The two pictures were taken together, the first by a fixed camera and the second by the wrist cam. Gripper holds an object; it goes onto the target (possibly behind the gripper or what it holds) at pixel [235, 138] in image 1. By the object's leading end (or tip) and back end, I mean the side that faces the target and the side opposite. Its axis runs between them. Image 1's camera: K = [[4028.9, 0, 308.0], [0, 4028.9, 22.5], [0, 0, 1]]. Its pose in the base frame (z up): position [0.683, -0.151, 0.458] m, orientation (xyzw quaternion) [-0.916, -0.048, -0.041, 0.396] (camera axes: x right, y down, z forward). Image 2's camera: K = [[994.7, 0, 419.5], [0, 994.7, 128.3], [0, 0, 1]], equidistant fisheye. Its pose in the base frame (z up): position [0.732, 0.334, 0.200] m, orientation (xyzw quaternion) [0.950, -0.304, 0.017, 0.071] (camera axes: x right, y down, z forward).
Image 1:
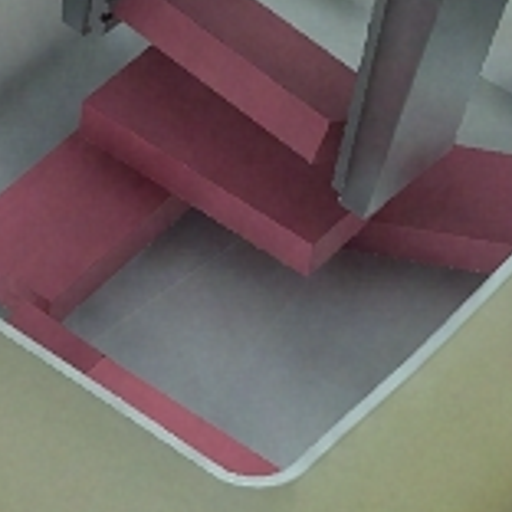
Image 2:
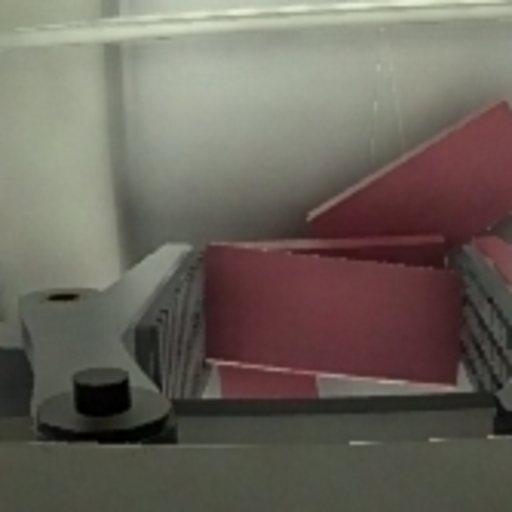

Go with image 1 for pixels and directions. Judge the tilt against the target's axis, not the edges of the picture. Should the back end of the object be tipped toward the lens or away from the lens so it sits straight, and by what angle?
Toward the lens, 21°
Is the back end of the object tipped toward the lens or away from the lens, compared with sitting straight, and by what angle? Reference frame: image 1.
Away from the lens, 21°
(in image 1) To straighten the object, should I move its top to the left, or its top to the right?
Top to the left
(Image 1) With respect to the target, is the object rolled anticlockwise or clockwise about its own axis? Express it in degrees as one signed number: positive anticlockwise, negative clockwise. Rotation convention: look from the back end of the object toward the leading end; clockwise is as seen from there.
-9
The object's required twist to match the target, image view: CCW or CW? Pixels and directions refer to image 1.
CCW
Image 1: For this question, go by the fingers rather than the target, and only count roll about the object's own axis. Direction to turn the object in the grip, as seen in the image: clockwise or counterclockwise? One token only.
counterclockwise
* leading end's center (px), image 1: (245, 78)
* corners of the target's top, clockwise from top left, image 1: (79, 101), (160, 34), (391, 175), (313, 247)
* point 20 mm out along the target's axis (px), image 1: (248, 45)
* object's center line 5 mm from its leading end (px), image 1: (258, 50)
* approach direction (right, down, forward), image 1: [-0.11, 0.72, 0.68]
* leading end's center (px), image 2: (330, 320)
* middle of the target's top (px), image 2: (328, 298)
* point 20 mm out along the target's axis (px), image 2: (327, 332)
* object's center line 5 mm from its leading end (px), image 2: (330, 316)
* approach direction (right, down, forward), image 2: [-0.08, -0.12, 0.99]
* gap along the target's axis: 1.3 cm
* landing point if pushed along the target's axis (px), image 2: (331, 298)
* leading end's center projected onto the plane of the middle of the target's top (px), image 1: (237, 139)
